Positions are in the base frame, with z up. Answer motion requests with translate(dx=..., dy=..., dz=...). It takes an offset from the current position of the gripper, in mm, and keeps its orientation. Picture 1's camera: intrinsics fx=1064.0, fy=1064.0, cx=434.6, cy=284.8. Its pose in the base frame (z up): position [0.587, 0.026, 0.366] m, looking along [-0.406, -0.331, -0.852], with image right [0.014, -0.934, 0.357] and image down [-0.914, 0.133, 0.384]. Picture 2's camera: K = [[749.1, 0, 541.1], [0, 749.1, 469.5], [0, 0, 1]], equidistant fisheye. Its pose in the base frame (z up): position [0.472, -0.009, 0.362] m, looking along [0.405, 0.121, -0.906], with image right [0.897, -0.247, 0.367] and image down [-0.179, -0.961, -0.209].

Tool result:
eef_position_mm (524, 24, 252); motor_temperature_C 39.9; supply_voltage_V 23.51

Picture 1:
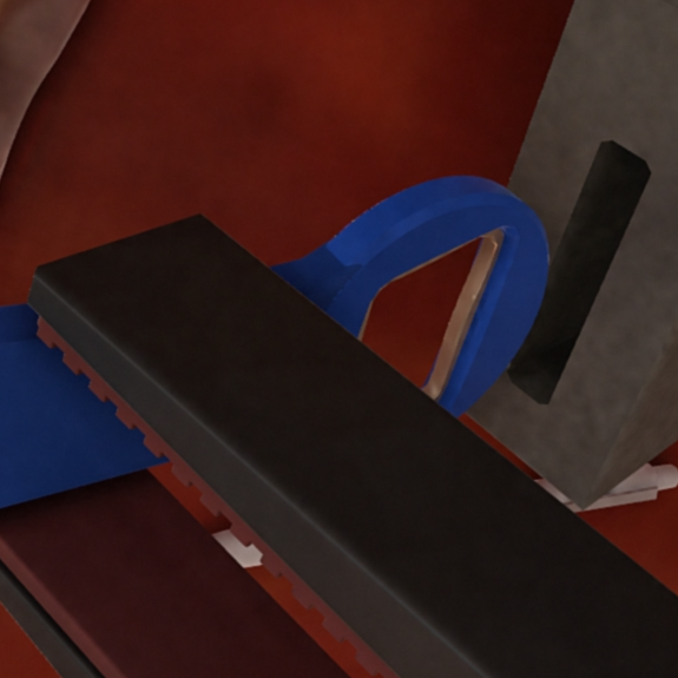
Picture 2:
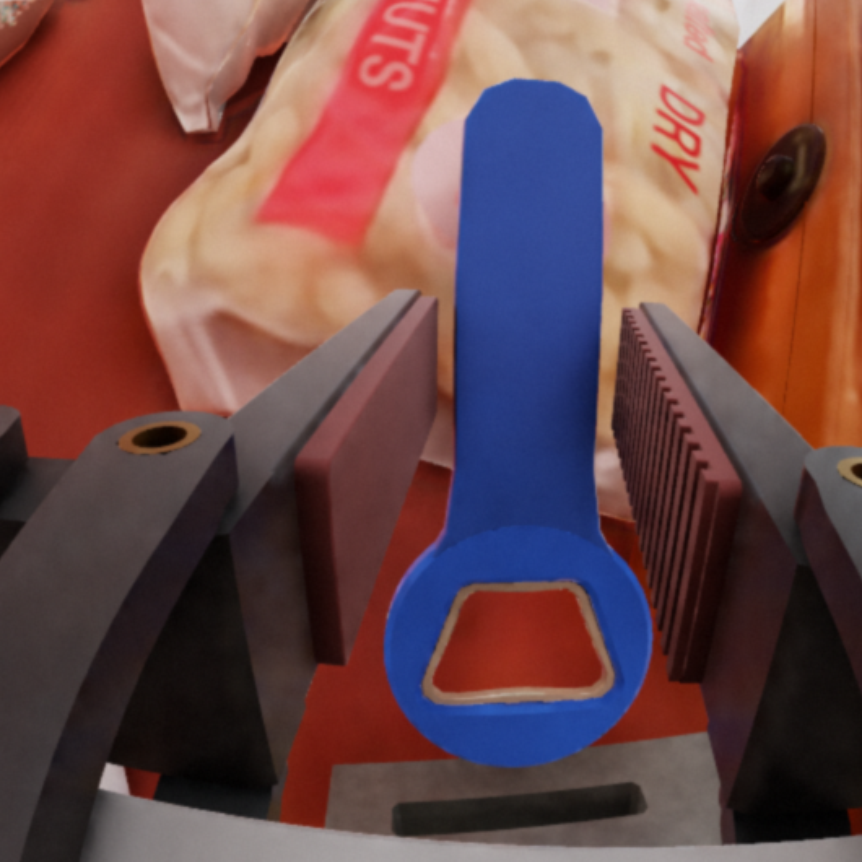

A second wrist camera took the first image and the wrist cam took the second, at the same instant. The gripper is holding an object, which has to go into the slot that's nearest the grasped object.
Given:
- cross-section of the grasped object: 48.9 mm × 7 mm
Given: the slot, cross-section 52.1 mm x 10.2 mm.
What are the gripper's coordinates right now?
(524, 24, 252)
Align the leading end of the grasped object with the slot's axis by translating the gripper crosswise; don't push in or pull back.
translate(dx=0, dy=0, dz=0)
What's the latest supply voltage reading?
23.51 V
